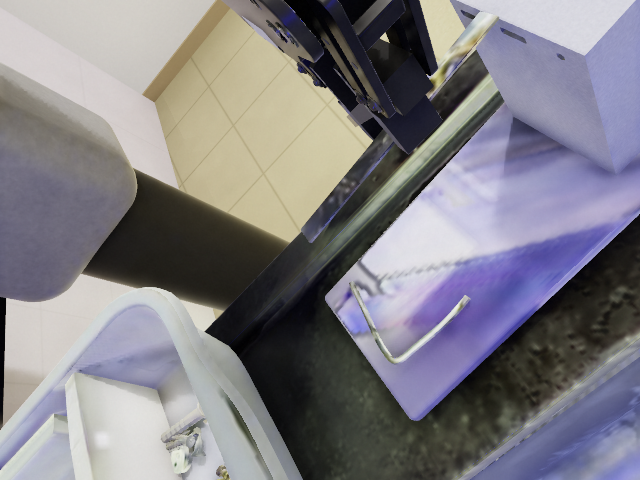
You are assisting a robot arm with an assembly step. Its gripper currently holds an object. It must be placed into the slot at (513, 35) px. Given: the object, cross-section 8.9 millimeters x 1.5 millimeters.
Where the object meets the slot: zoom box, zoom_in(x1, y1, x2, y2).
zoom_in(430, 0, 560, 130)
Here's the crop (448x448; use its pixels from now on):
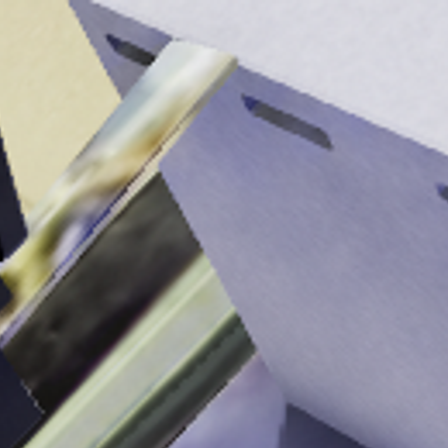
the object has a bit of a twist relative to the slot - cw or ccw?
ccw
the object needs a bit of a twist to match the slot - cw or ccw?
cw
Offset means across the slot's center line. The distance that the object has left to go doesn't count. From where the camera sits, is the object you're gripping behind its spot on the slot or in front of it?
In front
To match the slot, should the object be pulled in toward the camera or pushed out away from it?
Pushed out
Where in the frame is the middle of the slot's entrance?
[286, 121]
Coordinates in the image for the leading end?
[207, 49]
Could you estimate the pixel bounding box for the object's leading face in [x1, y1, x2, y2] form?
[174, 37, 241, 61]
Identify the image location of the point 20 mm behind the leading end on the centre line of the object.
[58, 229]
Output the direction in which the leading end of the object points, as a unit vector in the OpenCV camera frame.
[0.63, -0.75, -0.19]
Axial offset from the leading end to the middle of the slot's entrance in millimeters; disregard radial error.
1 mm
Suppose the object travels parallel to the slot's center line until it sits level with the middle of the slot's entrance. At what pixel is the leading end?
[215, 39]
